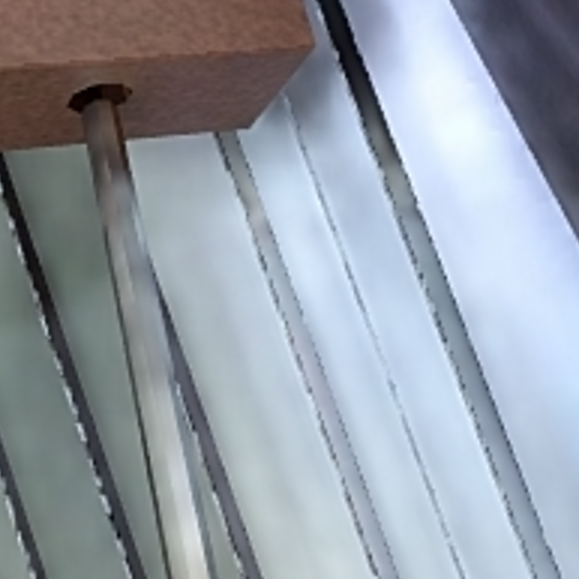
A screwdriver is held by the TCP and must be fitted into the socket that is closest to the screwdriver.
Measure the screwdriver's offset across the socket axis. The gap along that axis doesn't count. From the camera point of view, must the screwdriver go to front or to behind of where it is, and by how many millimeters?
To front, 2 mm
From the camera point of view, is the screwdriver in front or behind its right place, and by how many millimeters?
Behind, 2 mm
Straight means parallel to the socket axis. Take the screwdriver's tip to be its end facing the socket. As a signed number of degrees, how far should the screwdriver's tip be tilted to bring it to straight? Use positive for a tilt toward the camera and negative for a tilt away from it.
+19.0°
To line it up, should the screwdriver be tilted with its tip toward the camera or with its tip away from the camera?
Tilt it 19.0° with its tip toward the camera.
